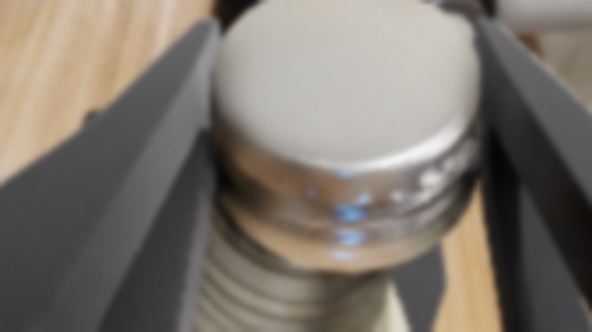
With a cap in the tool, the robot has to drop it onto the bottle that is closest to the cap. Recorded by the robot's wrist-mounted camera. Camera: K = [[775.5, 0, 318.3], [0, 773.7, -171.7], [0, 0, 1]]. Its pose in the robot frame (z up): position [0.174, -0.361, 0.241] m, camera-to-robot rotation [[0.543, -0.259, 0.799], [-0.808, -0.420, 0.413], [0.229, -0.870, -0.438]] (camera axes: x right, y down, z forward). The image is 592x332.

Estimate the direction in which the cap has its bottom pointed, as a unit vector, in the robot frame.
[0.12, -0.21, -0.97]
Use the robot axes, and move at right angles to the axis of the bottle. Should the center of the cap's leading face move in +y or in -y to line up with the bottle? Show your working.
Move right ≈ -4.8 mm, along [0.31, -0.95, 0.00]
Move away from the camera ≈ 2.8 mm, along [0.95, 0.31, 0.00]
y: -4.8 × -0.95 + 2.8 × 0.31 = 5.4 mm
=> +y
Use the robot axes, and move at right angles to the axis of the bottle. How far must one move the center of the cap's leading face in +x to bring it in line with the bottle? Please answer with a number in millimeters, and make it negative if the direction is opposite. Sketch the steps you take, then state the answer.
Move right ≈ -4.8 mm, along [0.31, -0.95, 0.00]
Move away from the camera ≈ 2.8 mm, along [0.95, 0.31, 0.00]
x: -4.8 × 0.31 + 2.8 × 0.95 = 1.2 mm
=> +1.2
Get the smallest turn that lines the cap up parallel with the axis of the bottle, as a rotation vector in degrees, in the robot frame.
[12, 7, 0]
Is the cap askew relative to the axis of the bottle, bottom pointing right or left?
right
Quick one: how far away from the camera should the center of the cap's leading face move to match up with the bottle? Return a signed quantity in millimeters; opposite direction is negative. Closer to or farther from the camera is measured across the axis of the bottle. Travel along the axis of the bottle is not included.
+2.8
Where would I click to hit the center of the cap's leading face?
[345, 147]
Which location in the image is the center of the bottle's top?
[305, 167]
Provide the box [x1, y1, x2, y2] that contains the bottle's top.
[199, 87, 406, 270]
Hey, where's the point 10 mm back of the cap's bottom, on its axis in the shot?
[345, 96]
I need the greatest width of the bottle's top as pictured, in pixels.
215
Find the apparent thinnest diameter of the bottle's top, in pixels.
173
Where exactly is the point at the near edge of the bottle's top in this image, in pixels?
[271, 260]
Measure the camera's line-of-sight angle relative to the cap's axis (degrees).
42
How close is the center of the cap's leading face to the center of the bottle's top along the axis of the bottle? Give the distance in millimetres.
10.2 mm
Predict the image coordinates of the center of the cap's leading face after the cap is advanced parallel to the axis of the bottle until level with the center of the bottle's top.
[329, 193]
